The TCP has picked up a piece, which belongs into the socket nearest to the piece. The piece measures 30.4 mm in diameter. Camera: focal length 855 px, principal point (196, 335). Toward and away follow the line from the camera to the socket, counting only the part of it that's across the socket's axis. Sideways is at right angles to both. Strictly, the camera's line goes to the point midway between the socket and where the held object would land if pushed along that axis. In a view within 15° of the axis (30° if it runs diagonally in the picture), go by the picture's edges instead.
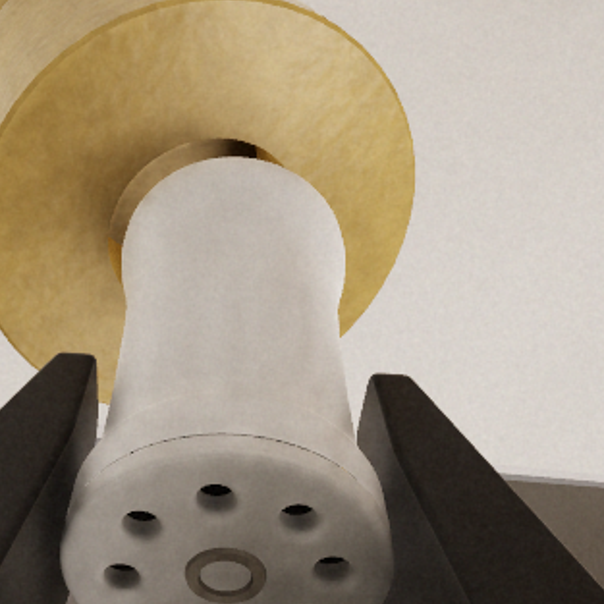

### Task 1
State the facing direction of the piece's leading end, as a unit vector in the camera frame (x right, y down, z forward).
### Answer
[0.05, -0.59, 0.81]
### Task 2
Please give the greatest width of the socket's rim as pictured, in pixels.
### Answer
201 px
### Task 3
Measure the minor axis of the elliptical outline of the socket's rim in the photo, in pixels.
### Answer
170 px
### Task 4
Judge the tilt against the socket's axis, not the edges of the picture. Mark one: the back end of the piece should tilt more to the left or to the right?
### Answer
right
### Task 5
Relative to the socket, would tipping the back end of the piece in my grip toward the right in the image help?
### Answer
Yes
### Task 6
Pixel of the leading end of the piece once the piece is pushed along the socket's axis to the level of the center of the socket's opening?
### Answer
(207, 212)
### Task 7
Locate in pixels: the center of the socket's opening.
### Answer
(207, 234)
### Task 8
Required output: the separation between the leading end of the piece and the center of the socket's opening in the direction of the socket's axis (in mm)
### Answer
13 mm
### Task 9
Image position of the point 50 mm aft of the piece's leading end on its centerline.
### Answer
(226, 527)
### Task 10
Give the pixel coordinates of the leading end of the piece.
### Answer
(233, 253)
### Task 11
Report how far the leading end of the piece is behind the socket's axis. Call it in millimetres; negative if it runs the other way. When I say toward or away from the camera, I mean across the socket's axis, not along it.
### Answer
-3
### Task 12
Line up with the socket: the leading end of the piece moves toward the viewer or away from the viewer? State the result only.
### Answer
away
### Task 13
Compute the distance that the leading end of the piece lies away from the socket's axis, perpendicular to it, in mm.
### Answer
4 mm
